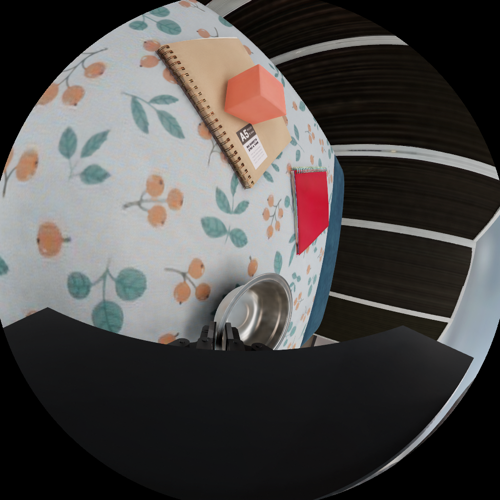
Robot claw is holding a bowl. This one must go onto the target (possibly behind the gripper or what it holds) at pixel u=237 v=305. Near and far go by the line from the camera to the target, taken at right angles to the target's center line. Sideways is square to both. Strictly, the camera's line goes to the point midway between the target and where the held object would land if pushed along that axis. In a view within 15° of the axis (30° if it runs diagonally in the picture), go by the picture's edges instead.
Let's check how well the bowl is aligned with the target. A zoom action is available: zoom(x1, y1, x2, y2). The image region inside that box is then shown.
zoom(50, 170, 320, 440)
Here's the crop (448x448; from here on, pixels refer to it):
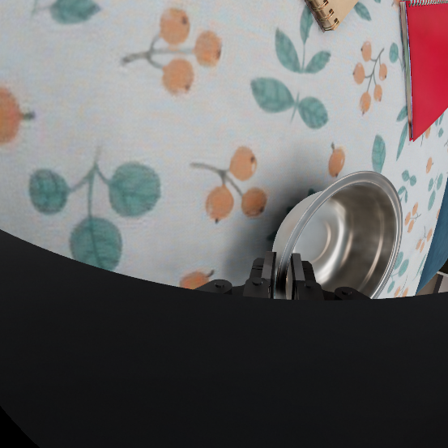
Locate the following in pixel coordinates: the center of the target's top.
x=311, y=224
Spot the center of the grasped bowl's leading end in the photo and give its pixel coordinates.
x=310, y=241
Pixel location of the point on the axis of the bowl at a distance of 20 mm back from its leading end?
x=327, y=249
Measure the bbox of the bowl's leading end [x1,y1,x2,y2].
[274, 199, 340, 280]
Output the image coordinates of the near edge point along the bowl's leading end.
x=280, y=227
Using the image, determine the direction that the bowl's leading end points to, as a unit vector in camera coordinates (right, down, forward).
[-0.71, -0.08, 0.70]
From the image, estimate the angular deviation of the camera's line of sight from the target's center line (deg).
53
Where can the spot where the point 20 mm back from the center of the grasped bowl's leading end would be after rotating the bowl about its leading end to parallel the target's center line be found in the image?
x=329, y=250
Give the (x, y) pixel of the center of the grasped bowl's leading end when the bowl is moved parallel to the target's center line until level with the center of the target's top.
x=304, y=238
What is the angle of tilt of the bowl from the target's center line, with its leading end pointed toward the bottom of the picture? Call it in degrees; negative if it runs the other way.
1
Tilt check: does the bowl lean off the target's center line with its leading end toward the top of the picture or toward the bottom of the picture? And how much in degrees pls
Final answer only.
1° down
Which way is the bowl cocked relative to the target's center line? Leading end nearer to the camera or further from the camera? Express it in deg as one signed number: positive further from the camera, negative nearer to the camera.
7
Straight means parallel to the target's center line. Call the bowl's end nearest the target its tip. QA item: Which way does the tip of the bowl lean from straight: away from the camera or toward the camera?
The tip leans 7° away from the camera.
